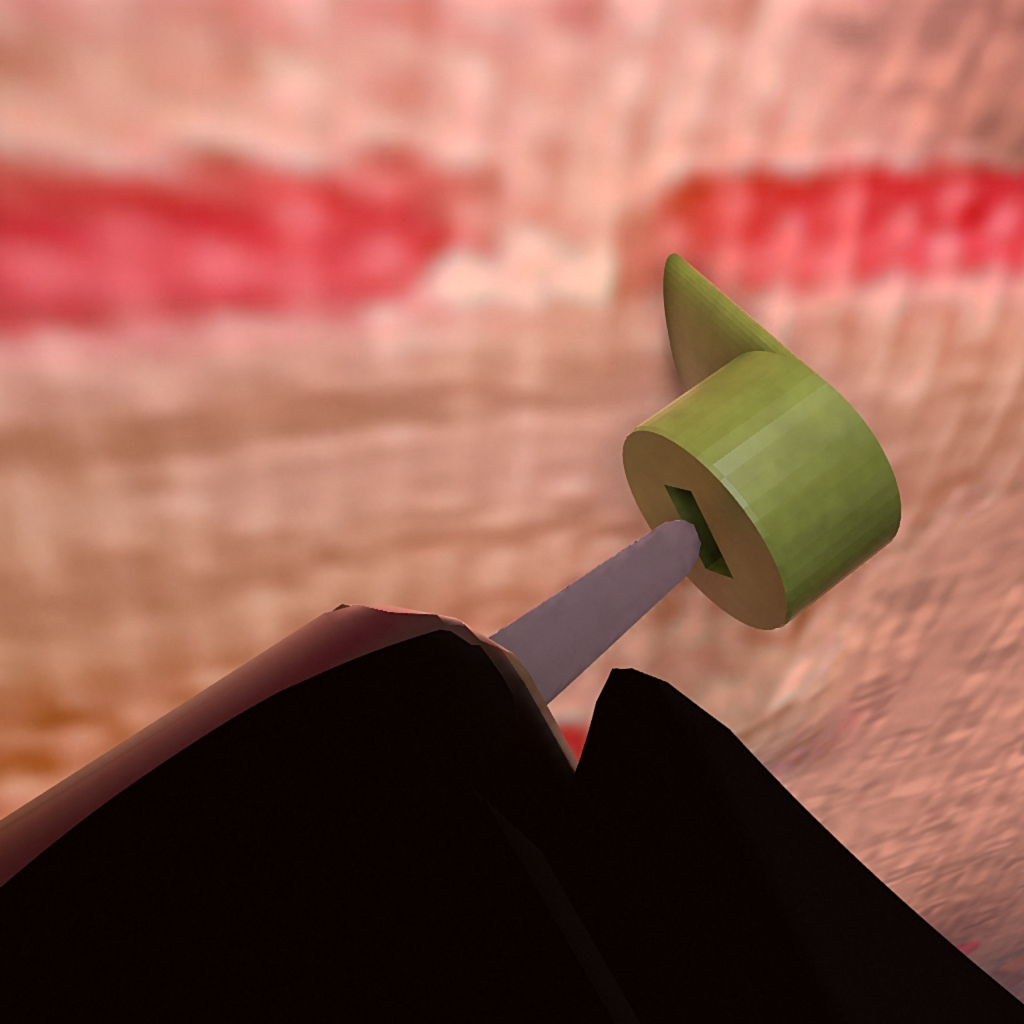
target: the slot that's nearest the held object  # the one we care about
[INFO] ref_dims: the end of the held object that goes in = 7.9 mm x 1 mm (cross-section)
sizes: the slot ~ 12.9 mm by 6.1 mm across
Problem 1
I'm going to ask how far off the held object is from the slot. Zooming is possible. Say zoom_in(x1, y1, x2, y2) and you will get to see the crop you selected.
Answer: zoom_in(470, 350, 820, 700)
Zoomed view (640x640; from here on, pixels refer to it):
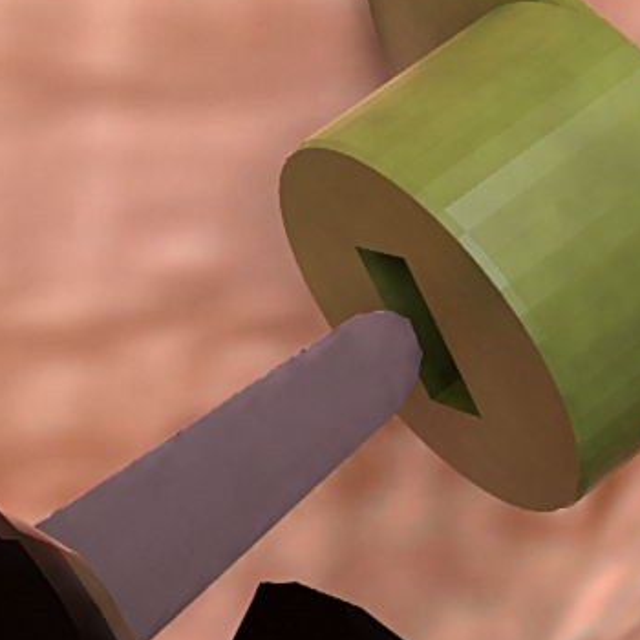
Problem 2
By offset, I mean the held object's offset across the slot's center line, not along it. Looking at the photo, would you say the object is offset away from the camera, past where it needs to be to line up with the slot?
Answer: No
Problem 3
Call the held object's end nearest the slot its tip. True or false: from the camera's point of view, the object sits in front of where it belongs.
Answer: True
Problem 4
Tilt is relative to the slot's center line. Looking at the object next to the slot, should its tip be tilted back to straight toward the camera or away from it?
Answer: Its tip should be tilted back toward the camera.
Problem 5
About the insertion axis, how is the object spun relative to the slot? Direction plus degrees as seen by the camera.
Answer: CCW 6°
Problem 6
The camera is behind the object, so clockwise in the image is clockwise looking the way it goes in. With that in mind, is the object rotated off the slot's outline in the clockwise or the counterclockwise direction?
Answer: It's rotated off in the counterclockwise direction.
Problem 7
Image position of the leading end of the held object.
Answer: (416, 333)
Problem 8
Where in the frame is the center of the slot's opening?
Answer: (418, 332)
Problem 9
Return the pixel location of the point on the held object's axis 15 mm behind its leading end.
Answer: (229, 470)
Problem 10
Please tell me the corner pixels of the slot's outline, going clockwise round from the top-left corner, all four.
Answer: (352, 242), (404, 258), (484, 423), (431, 400)
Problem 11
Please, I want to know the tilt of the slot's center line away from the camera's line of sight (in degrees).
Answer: 69
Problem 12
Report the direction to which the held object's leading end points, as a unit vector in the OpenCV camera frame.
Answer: [0.79, -0.52, 0.32]
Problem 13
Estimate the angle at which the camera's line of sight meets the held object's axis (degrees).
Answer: 63
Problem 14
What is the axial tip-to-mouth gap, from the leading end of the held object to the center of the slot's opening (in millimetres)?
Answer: 2.1
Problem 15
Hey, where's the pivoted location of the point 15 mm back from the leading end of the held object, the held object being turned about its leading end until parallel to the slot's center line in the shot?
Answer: (222, 476)
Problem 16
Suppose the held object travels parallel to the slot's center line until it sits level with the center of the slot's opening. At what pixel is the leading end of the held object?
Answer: (443, 313)
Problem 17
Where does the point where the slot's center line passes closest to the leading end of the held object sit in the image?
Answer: (392, 351)
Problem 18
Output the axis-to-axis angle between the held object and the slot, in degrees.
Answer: 7
